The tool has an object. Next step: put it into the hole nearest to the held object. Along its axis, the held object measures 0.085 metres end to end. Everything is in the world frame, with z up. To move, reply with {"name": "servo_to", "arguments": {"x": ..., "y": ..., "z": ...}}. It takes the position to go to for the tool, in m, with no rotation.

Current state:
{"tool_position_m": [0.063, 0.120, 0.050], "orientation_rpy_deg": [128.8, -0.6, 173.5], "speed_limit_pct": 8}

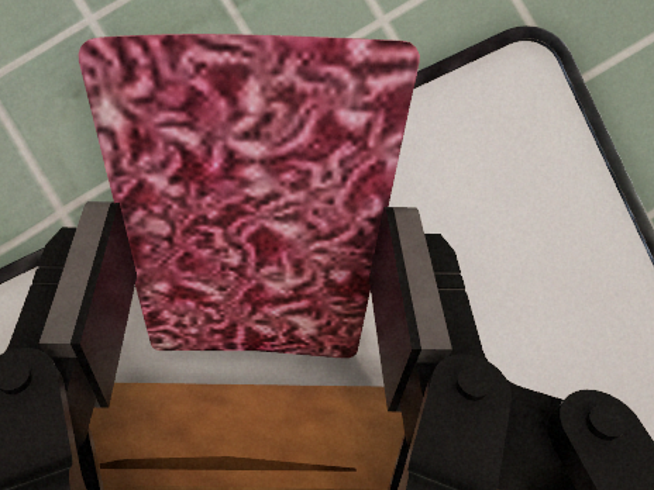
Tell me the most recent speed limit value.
8%

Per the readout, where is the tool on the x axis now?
0.063
